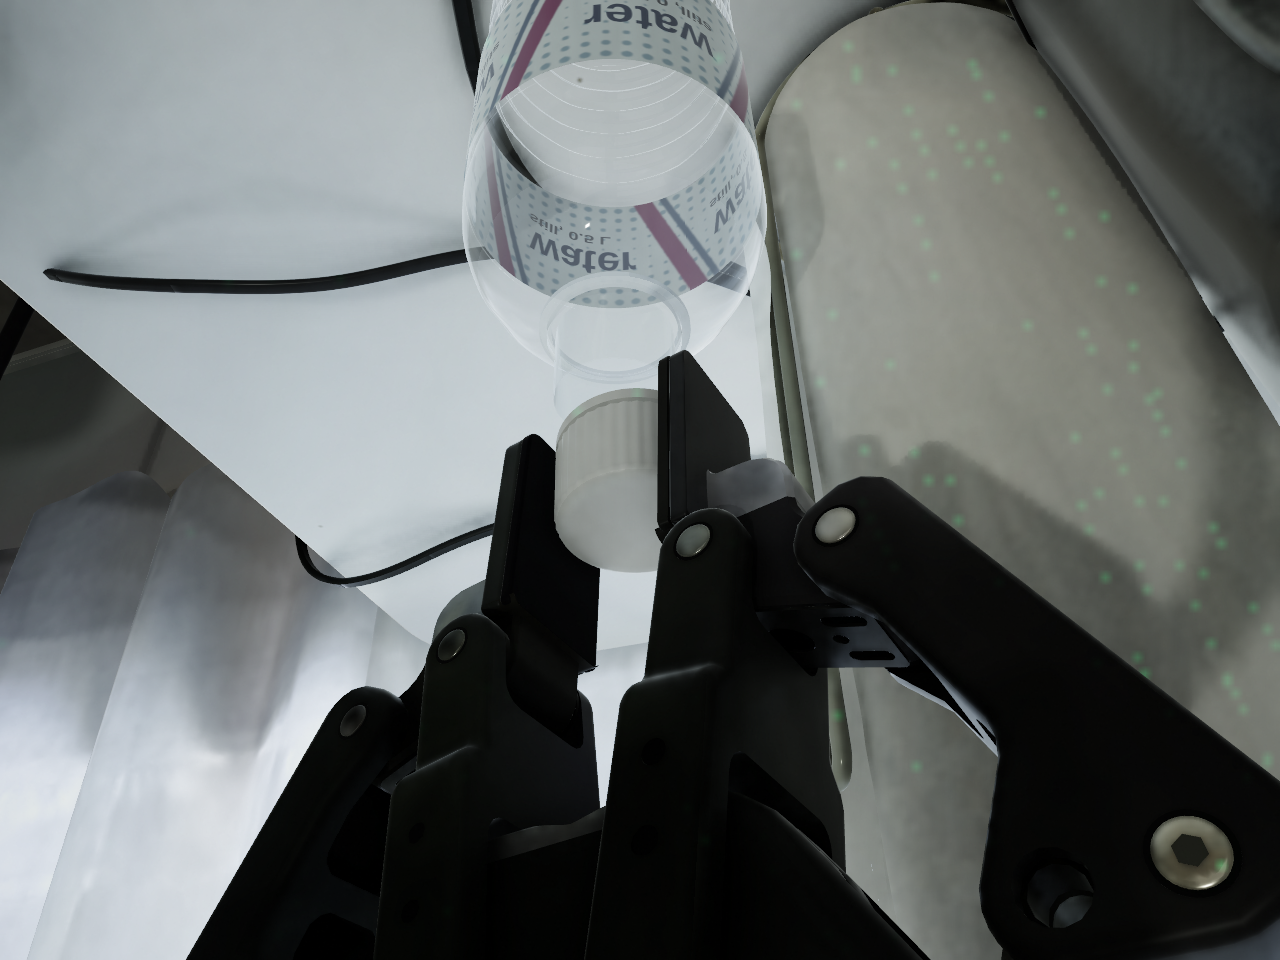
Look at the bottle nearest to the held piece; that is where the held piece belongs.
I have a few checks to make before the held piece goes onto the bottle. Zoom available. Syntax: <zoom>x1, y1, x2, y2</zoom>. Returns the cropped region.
<zoom>530, 280, 840, 590</zoom>
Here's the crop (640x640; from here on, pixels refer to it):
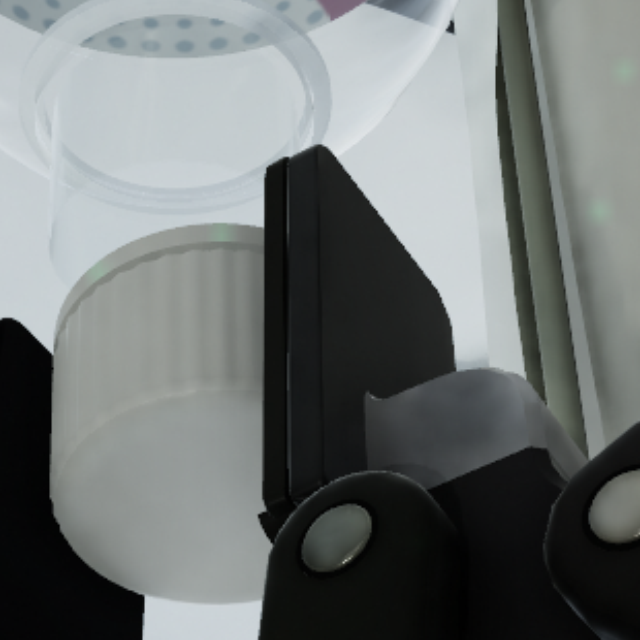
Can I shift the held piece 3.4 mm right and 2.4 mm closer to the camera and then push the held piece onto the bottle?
No. That move goes the wrong way. Tilt the held piece's tail end 7.2° farther from the camera, pivoting on its leading end. Move the held piece 3.4 mm left and 2.4 mm closer to the camera. Then push it straight on.
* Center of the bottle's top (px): (174, 249)
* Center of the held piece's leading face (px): (216, 345)
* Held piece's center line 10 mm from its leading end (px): (219, 432)
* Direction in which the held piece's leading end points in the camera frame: [-0.03, -0.73, 0.69]
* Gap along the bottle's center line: 8.7 mm
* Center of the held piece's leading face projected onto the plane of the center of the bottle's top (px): (214, 267)
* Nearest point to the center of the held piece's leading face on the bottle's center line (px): (175, 328)
